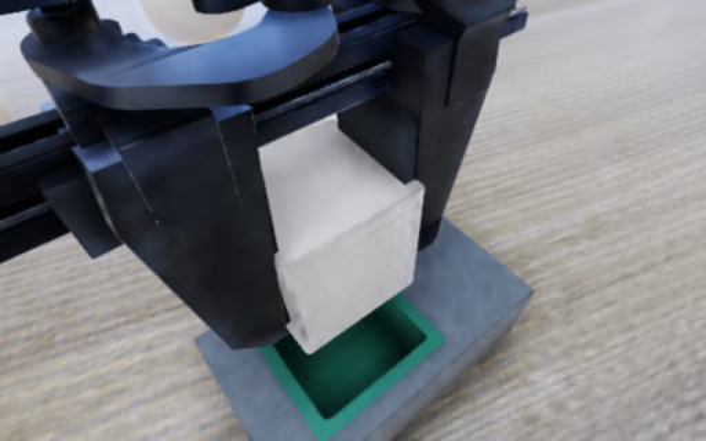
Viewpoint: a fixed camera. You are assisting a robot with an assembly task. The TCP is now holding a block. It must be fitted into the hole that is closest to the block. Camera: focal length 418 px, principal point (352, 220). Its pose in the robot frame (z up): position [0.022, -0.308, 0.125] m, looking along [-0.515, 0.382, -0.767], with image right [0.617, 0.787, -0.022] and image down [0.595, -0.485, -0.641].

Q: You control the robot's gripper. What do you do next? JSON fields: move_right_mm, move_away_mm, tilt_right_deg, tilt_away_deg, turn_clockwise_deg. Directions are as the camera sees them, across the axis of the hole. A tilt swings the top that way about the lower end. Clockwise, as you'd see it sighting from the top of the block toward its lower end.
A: {"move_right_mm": 2.1, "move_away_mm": -7.5, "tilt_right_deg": 0, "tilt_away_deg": -4, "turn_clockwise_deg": 0}

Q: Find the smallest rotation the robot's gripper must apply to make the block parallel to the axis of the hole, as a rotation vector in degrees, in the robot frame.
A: [2, 3, 0]

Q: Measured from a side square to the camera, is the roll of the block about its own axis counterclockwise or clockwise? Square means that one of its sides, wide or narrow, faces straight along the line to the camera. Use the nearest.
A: counterclockwise

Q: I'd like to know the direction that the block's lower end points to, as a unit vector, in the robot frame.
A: [0.05, -0.04, -1.00]

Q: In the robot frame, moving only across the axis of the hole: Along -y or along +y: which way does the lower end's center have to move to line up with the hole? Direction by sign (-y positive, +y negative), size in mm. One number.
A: 1.9

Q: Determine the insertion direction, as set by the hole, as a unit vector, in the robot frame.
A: [0.00, 0.00, -1.00]

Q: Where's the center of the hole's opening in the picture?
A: (341, 330)

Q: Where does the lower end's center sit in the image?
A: (325, 275)

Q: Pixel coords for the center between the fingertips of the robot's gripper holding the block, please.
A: (325, 260)

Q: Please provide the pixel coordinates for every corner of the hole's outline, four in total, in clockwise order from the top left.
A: (256, 323), (353, 259), (428, 337), (325, 422)

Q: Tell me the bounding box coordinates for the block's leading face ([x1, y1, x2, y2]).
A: [240, 212, 414, 358]

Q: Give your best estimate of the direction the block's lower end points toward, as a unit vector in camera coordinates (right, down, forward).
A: [0.02, 0.69, 0.73]

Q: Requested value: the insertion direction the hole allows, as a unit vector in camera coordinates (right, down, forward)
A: [0.02, 0.64, 0.77]

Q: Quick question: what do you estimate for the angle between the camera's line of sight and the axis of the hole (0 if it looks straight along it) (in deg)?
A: 25.3

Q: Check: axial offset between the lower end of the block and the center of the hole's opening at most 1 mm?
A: no

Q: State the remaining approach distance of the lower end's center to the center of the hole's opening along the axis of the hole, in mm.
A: 14.8 mm

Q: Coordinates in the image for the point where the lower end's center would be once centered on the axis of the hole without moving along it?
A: (338, 301)

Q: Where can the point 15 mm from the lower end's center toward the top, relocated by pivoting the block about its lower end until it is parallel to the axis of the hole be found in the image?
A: (320, 236)

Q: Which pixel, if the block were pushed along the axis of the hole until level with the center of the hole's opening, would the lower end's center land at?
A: (329, 305)

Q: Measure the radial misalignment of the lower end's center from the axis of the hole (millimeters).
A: 7.8
